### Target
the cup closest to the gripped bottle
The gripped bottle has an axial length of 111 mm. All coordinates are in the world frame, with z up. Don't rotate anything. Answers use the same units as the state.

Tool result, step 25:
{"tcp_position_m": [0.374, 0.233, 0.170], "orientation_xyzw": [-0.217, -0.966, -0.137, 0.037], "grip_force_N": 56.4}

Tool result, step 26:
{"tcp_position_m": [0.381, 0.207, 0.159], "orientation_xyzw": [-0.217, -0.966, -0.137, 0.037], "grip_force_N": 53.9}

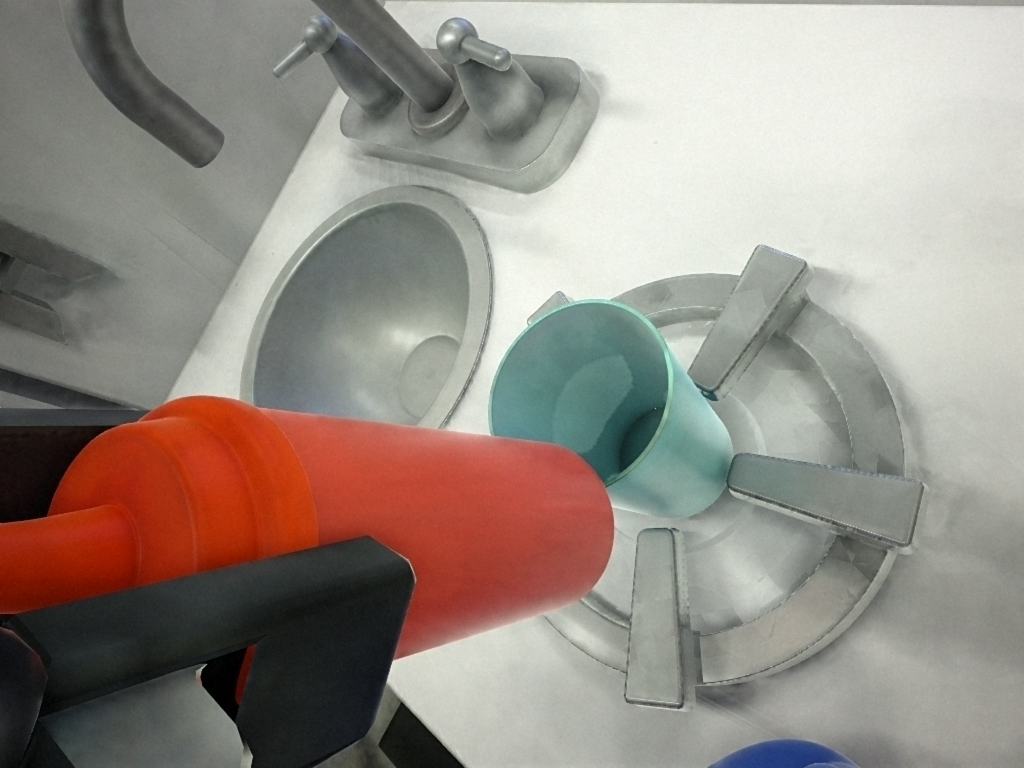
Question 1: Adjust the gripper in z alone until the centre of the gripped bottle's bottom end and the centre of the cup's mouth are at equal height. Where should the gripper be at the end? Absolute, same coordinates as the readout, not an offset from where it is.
[0.381, 0.207, 0.150]

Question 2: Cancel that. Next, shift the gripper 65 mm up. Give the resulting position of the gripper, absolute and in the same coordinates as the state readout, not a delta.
[0.381, 0.207, 0.224]

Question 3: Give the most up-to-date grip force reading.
53.9 N
